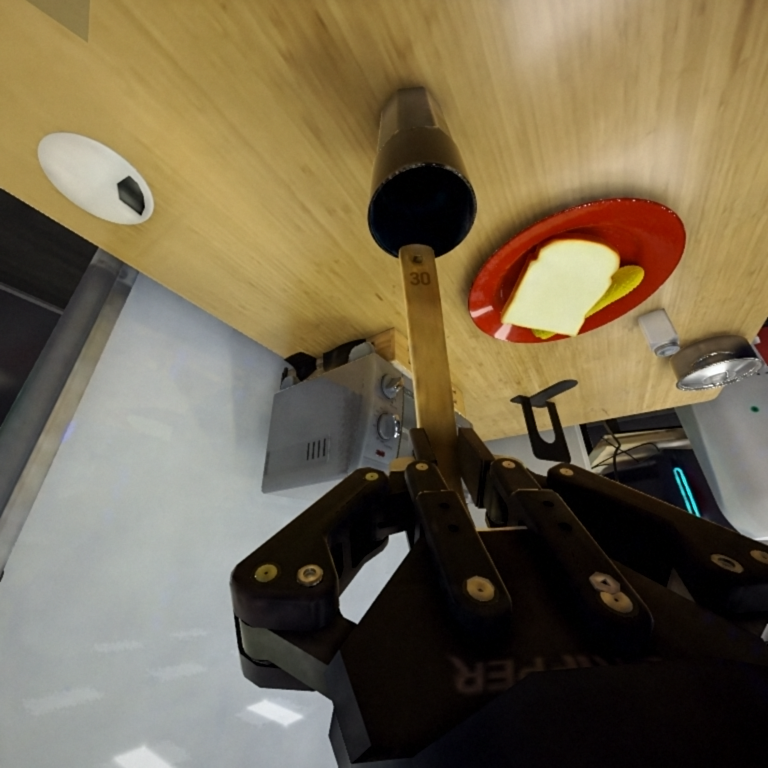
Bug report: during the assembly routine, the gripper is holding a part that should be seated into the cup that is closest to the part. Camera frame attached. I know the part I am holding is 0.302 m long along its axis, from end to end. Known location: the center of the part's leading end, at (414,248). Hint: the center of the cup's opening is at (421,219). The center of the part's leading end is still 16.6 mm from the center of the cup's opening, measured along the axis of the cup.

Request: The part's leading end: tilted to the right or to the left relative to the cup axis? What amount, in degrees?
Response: 1° left

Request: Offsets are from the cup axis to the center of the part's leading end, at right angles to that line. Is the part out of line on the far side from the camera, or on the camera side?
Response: On the far side from the camera, 10 mm.

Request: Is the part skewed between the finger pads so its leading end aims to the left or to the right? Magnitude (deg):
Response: 1° left
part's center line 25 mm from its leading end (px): (417,274)
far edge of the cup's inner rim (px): (424,259)
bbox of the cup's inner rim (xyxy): [370, 166, 474, 260]
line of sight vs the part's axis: 41°
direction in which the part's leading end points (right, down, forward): [-0.04, -0.89, 0.46]
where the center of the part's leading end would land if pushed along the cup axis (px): (413,232)
